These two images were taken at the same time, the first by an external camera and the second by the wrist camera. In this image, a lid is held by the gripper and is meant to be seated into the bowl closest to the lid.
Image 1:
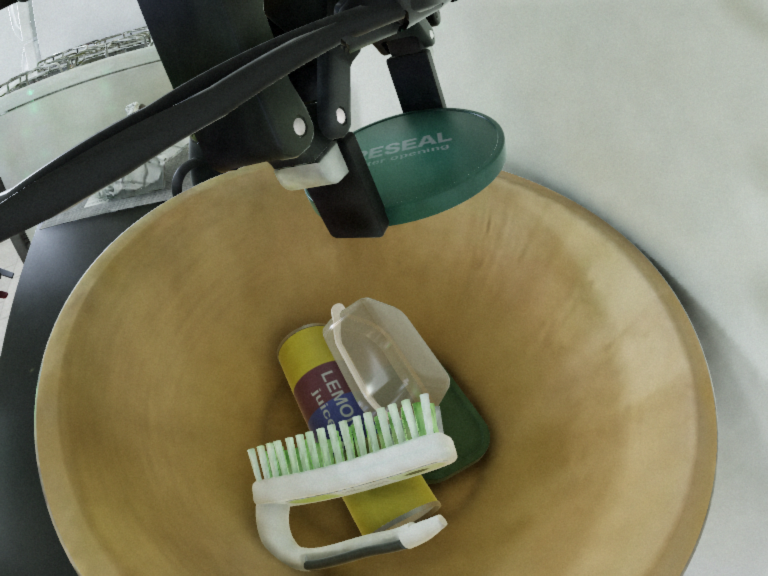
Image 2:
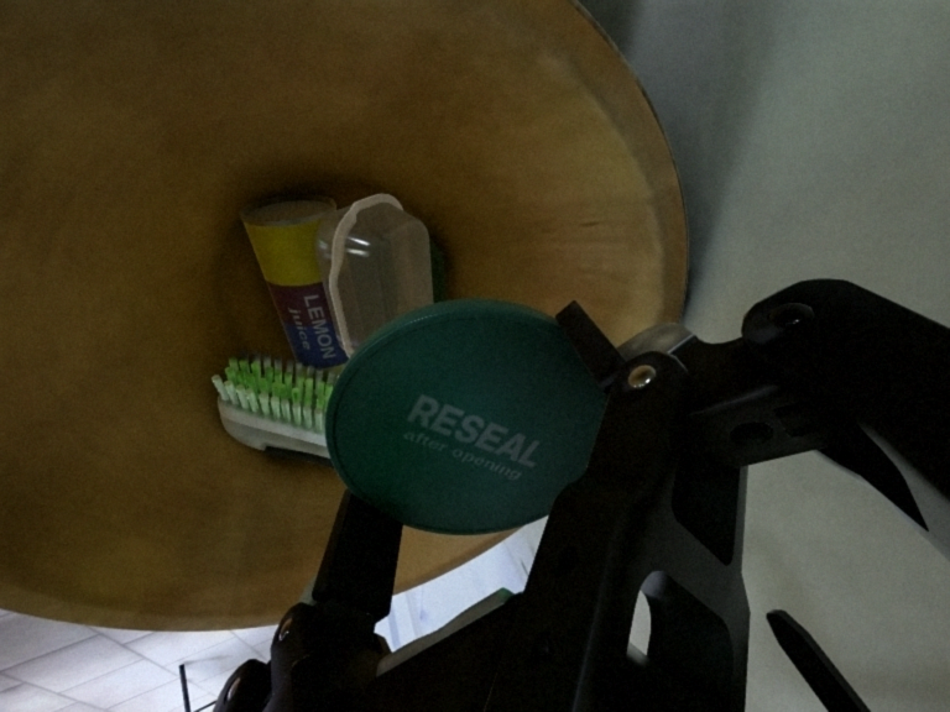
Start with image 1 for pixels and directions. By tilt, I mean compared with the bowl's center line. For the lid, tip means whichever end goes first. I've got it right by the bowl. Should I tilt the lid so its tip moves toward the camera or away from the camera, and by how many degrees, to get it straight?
Tip toward the camera, 4°

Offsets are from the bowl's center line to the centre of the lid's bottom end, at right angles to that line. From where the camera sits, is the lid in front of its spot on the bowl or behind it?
behind

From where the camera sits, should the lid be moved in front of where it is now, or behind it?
in front

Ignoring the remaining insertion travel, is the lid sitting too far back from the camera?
Yes.

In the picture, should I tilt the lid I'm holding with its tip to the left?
Yes
